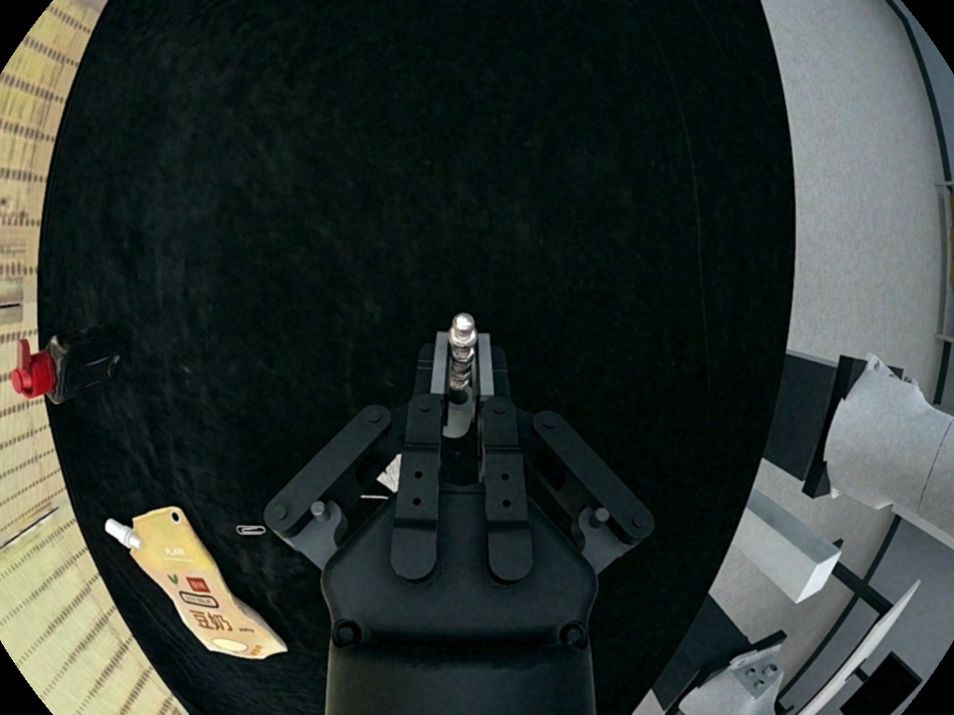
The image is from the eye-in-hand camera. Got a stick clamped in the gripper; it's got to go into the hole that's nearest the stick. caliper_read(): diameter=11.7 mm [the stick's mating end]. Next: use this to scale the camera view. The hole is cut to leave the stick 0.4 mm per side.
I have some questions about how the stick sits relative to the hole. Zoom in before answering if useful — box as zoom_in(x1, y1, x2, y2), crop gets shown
zoom_in(380, 310, 510, 440)
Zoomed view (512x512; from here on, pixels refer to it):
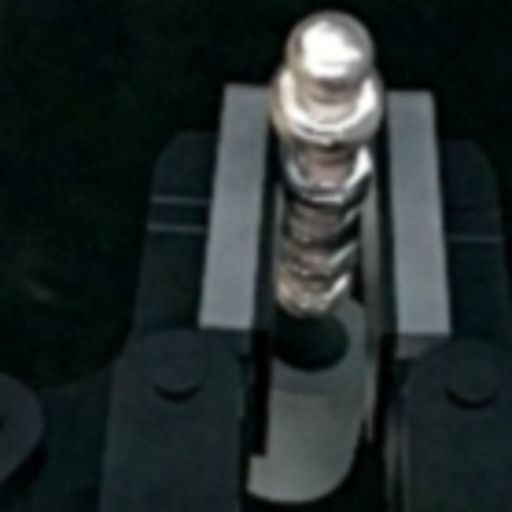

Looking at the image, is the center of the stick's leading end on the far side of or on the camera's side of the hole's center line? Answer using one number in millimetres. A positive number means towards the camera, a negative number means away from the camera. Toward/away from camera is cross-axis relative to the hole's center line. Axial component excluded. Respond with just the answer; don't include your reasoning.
-5.3

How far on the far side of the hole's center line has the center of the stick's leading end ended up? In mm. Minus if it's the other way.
+5.3

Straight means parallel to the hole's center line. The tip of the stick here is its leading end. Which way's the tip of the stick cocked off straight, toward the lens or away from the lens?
Away

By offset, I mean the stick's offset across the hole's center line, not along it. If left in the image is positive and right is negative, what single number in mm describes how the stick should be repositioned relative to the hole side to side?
-0.9 mm

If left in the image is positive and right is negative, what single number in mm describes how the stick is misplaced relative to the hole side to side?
+0.9 mm
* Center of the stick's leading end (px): (312, 282)
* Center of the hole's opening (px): (307, 338)
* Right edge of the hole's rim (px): (349, 346)
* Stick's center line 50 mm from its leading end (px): (321, 157)
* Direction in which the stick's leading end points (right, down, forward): [-0.07, 0.35, 0.94]
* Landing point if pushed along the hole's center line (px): (306, 309)
